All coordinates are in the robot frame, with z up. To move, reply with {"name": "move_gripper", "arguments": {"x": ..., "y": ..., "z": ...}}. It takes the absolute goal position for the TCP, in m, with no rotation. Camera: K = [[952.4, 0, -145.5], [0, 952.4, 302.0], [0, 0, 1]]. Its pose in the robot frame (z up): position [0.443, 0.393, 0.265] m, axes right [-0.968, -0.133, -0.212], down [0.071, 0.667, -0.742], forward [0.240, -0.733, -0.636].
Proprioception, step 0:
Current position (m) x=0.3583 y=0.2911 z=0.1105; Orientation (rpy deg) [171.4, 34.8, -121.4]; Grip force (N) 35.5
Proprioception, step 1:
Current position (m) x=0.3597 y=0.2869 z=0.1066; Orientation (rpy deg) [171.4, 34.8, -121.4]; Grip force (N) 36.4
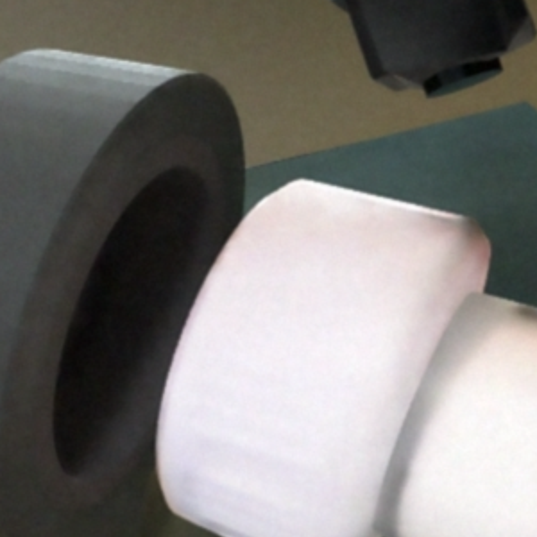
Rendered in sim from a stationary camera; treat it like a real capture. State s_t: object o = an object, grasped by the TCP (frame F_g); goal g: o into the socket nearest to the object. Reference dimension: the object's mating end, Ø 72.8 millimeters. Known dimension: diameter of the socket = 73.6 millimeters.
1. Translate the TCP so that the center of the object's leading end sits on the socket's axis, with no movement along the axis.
{"name": "move_gripper", "arguments": {"x": 0.3599, "y": 0.2872, "z": 0.1032}}

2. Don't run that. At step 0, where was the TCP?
x=0.3583 y=0.2911 z=0.1105

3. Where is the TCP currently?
x=0.3597 y=0.2869 z=0.1066
